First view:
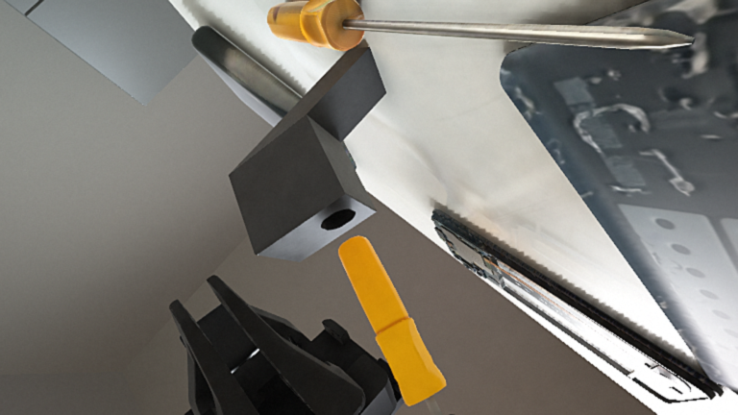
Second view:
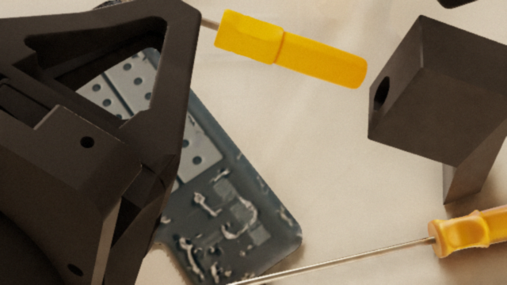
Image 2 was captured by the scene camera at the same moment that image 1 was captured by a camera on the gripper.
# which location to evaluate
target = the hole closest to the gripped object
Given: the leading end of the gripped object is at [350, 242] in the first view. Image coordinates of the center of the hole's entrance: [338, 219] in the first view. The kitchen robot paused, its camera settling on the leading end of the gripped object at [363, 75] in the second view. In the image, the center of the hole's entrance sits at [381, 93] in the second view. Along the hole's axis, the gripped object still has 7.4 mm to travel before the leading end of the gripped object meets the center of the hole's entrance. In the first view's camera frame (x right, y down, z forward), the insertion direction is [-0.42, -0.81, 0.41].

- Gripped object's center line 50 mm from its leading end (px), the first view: [425, 390]
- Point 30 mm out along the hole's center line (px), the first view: [376, 301]
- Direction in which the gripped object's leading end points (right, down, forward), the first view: [-0.44, -0.80, 0.40]
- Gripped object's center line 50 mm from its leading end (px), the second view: [222, 28]
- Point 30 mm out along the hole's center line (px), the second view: [298, 66]
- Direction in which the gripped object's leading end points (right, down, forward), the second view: [0.95, 0.30, 0.12]
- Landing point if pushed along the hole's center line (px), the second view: [383, 82]
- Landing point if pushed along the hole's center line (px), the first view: [342, 224]
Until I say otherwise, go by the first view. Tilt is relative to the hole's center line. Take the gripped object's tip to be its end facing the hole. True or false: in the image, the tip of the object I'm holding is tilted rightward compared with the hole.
False
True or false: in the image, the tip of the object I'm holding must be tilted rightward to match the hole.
True
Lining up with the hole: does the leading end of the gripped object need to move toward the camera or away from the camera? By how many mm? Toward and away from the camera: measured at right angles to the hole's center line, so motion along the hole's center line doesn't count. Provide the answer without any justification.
Toward, 5 mm
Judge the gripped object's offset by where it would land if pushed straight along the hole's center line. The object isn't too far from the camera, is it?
Yes, it is.
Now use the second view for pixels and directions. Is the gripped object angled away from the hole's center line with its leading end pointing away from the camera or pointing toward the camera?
Toward
